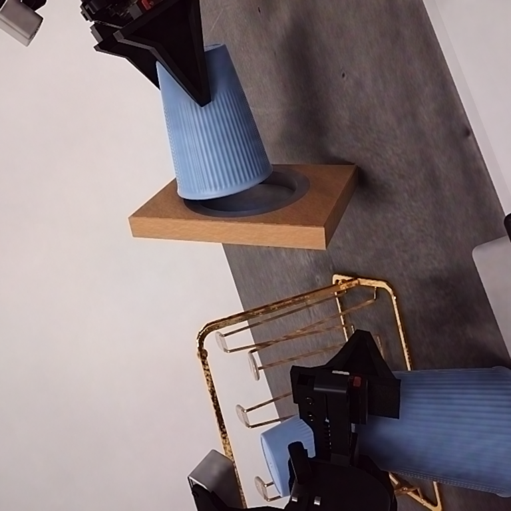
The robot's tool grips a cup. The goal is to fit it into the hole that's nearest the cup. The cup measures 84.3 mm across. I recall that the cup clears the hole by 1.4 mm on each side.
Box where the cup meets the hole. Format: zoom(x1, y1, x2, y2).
zoom(110, 0, 390, 280)
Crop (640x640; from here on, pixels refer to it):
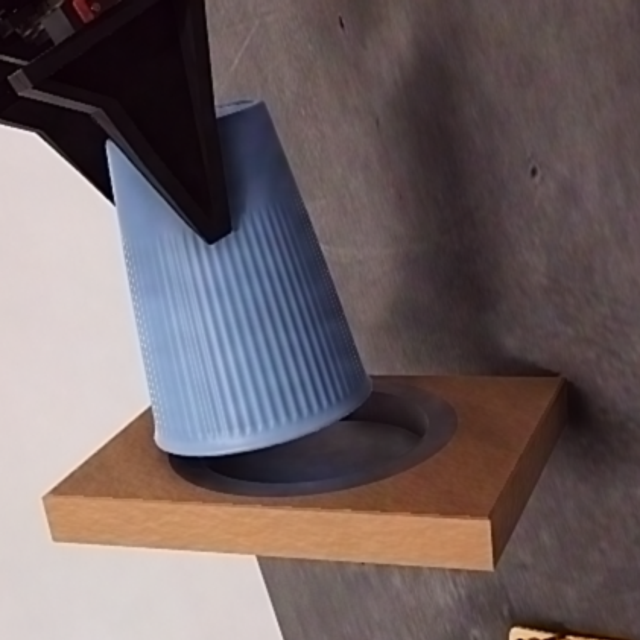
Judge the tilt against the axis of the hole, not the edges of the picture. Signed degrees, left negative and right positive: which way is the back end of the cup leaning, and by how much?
-6°
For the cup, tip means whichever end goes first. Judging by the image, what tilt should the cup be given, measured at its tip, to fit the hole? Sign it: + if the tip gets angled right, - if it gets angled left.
-6°
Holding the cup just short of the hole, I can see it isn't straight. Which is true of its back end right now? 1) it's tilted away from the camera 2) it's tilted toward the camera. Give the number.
1
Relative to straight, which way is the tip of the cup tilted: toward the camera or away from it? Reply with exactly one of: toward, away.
toward
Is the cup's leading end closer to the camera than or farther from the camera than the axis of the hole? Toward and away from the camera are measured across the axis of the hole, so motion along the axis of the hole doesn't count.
Farther
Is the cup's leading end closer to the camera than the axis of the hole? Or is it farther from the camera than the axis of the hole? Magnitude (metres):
0.008 m farther
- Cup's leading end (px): (263, 411)
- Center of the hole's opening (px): (312, 433)
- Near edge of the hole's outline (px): (321, 480)
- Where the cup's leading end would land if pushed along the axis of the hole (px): (266, 431)
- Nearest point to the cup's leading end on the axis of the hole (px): (309, 412)
